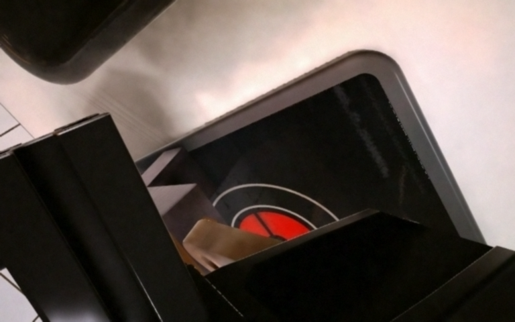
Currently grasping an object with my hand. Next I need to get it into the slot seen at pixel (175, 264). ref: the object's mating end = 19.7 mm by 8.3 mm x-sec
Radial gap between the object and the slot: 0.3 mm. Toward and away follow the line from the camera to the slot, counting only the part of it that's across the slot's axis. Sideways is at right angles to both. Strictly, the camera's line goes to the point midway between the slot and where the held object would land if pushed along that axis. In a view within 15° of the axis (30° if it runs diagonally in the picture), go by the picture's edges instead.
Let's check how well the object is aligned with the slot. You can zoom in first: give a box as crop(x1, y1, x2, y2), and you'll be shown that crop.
crop(90, 142, 270, 322)
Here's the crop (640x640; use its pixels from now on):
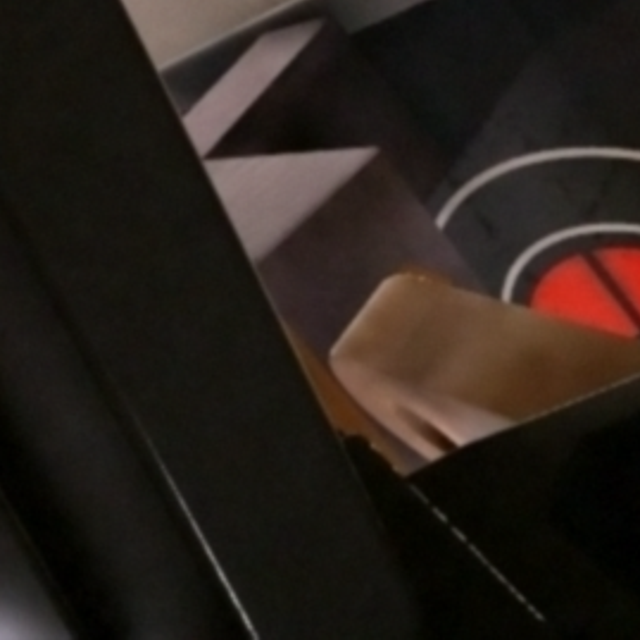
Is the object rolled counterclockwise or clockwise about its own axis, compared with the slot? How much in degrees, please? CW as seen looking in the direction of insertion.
Counterclockwise, 8.3°
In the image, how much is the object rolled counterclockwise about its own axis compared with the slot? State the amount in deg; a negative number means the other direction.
8.3
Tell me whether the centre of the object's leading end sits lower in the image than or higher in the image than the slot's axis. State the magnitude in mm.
Higher, 7.5 mm
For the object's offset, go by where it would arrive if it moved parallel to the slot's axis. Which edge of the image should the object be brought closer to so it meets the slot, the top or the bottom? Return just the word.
bottom
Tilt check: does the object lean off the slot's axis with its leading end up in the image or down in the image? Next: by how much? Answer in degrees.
Up, 3.0°
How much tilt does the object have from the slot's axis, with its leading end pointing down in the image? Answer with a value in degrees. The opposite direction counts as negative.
-3.0
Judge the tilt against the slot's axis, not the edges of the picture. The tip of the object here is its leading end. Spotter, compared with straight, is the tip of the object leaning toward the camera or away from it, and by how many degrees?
Toward the camera, 6.4°
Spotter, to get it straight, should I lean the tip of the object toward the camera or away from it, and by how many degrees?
Away from the camera, 6.4°
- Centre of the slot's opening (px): (302, 434)
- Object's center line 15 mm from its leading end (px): (494, 402)
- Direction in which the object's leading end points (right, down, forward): [-0.65, -0.01, 0.76]
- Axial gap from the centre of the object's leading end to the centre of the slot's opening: 14.1 mm
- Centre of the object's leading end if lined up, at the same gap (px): (370, 457)
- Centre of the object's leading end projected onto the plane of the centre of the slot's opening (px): (322, 352)
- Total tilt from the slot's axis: 7.1°
